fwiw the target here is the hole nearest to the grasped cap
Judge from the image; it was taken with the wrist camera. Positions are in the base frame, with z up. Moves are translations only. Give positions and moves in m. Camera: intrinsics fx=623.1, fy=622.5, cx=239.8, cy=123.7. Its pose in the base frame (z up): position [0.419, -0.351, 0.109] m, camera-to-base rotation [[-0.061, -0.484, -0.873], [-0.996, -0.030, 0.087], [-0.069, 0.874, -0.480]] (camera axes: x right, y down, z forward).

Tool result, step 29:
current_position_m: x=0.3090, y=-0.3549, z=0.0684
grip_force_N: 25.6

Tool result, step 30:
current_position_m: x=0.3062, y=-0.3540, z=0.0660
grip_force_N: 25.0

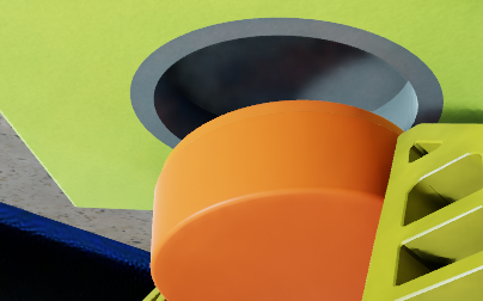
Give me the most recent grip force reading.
25.0 N
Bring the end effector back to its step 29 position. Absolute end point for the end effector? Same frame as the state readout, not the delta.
x=0.3090, y=-0.3549, z=0.0684
